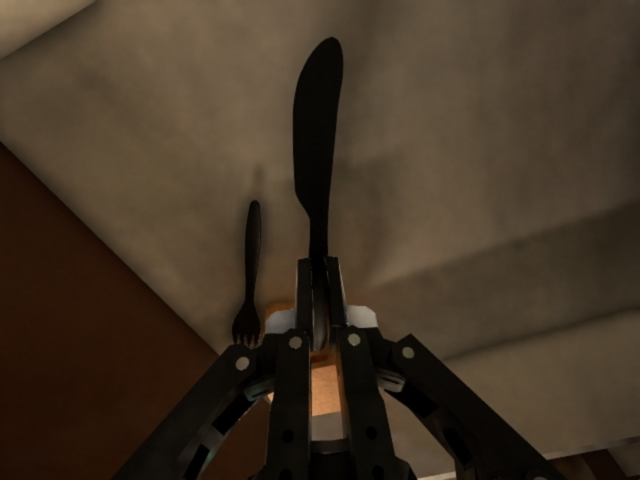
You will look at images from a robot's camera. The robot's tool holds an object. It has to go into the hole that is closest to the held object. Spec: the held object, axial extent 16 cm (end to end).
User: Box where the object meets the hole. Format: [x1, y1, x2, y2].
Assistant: [270, 300, 370, 400]
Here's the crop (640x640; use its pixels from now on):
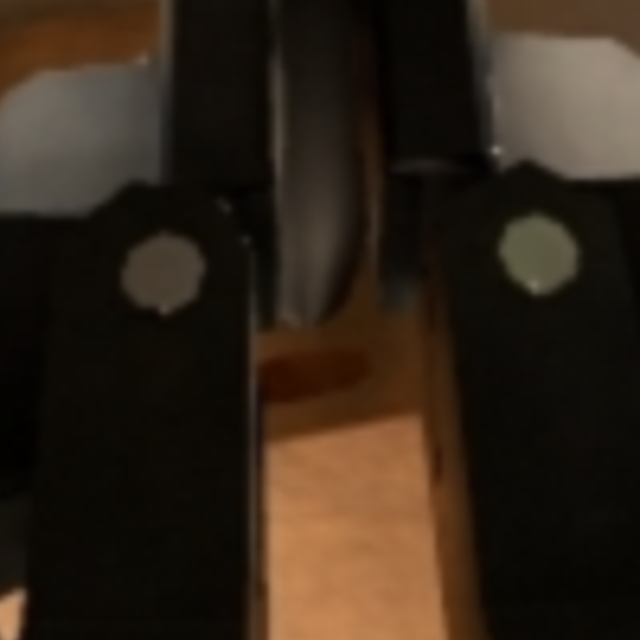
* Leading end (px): (305, 319)
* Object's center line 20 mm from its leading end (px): (304, 181)
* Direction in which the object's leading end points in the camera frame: [0.00, 0.83, 0.56]
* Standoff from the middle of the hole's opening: 3.6 mm
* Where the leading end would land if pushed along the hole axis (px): (313, 342)
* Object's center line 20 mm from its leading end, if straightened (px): (256, 186)
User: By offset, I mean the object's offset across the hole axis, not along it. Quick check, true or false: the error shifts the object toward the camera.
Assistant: False
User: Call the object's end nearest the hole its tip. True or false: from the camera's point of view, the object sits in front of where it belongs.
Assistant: False
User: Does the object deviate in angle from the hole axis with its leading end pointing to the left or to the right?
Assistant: Left
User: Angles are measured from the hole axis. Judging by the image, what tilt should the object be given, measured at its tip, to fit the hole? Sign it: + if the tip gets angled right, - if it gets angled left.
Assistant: 12°
